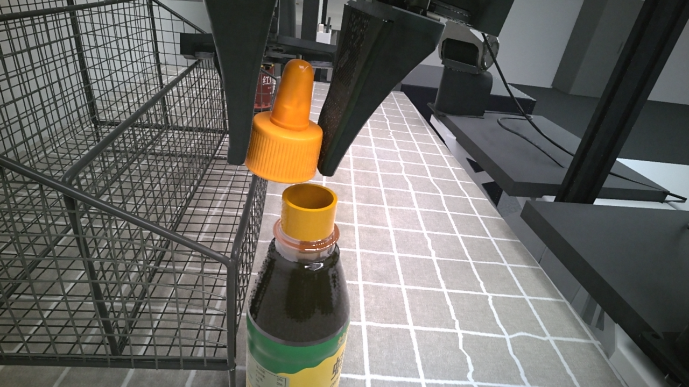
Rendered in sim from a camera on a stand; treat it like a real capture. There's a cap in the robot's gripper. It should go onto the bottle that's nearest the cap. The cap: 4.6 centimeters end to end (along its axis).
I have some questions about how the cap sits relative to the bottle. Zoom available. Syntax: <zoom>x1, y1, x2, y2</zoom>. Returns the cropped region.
<zoom>150, 0, 420, 270</zoom>
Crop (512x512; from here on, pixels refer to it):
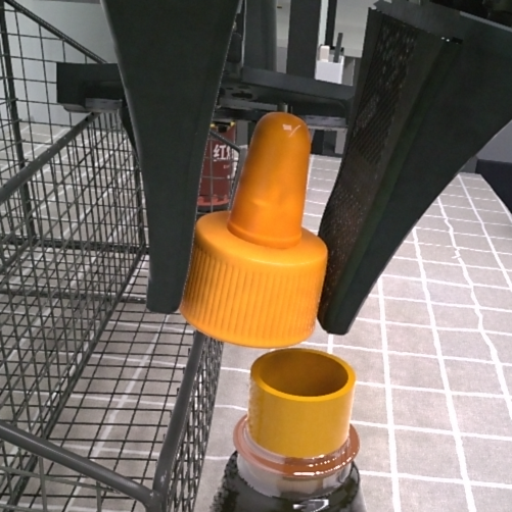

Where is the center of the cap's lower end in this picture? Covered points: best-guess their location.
(247, 314)

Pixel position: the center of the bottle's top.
(303, 372)

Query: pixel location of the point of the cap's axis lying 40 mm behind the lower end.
(280, 143)

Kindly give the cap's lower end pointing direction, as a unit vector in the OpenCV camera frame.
[-0.25, 0.84, 0.48]

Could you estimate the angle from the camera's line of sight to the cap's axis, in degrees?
63.2°

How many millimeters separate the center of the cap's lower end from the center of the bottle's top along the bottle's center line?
12.5 mm

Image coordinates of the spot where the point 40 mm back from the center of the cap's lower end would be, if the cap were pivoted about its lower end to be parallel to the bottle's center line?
(256, 139)

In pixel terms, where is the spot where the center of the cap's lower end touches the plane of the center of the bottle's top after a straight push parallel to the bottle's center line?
(245, 361)

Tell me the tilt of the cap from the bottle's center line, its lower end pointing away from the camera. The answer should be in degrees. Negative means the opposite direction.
0.8

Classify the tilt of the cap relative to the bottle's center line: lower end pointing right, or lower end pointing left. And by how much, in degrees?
left, 7.0°

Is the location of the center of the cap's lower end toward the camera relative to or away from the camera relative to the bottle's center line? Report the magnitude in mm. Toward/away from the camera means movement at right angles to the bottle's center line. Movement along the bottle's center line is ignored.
away, 3.5 mm

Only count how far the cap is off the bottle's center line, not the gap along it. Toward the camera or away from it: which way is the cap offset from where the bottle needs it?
Away

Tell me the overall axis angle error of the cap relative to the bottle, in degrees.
7.0°
